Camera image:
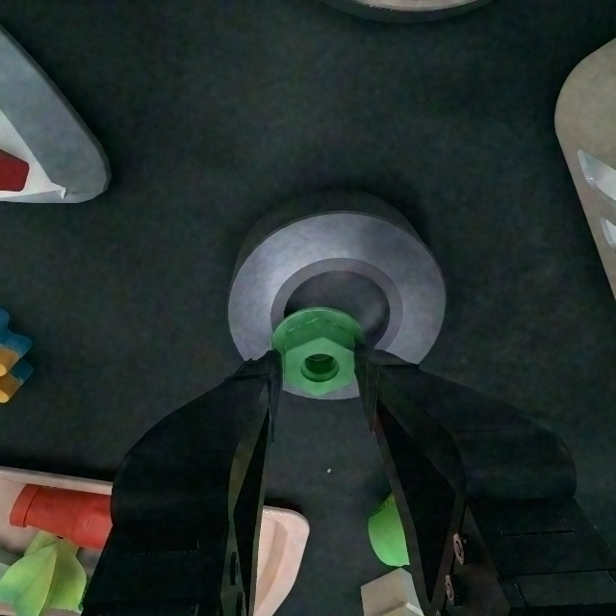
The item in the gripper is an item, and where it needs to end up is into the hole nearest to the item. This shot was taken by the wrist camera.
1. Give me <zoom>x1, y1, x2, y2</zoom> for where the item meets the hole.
<zoom>210, 250, 430, 470</zoom>
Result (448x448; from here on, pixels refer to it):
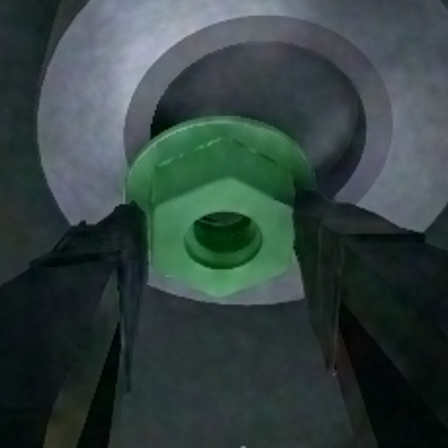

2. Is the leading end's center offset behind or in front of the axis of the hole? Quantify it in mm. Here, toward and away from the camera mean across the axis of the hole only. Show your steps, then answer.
Leading end at (219, 193), hole at (258, 139)
Gap along the axis ≈ 2.0 mm
Pushed straight in, it lands at (219, 186)
Its miss has a component of 41.7 px away from the viewer
Scale that way ≈ 4.69 px/mm
Offset = 41.7 / 4.69 = 8.9 mm
Answer: 8.9 mm behind

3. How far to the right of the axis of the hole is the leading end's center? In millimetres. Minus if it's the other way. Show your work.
Leading end at (219, 193), hole at (258, 139)
Gap along the axis ≈ 2.0 mm
Pushed straight in, it lands at (219, 186)
Its miss has a component of 45.4 px to the left
Scale that way ≈ 5.62 px/mm
Offset = 45.4 / 5.62 = 8.1 mm
Answer: -8.1

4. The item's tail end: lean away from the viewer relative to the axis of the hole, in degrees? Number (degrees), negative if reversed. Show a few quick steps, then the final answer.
If it were straight, the item would be seen about 36° from end-on
It's seen about 40° from end-on
Its tail end leans 40 - 36 = 4° away from the viewer, so its leading end points toward the viewer
Answer: 4
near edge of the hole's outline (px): (246, 42)
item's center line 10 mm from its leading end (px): (222, 231)
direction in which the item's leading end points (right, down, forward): [-0.03, -0.57, 0.82]
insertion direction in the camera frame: [-0.04, -0.51, 0.86]
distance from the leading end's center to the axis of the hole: 12.0 mm
